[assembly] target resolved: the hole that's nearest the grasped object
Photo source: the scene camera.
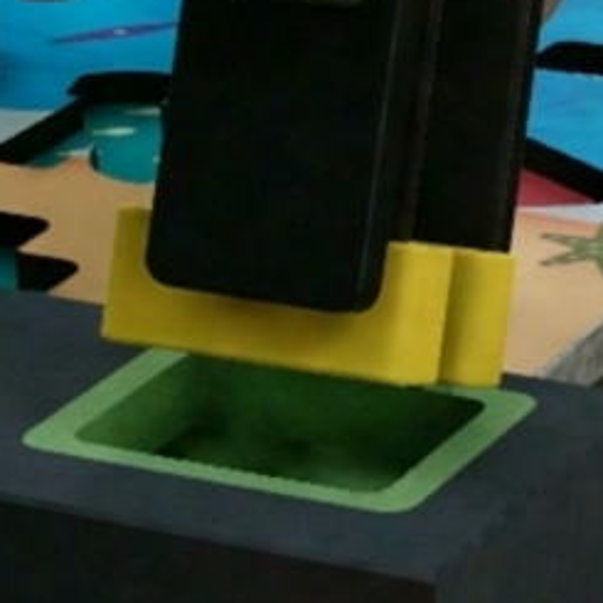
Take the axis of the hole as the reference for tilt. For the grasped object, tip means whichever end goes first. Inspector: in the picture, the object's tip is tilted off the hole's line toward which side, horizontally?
Left
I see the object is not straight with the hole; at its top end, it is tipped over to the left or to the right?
It is tipped to the right.
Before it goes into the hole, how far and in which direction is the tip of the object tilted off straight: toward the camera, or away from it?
20° toward the camera
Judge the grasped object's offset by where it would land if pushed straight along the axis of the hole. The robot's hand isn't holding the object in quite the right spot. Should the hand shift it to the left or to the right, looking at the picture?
It should shift it to the left.
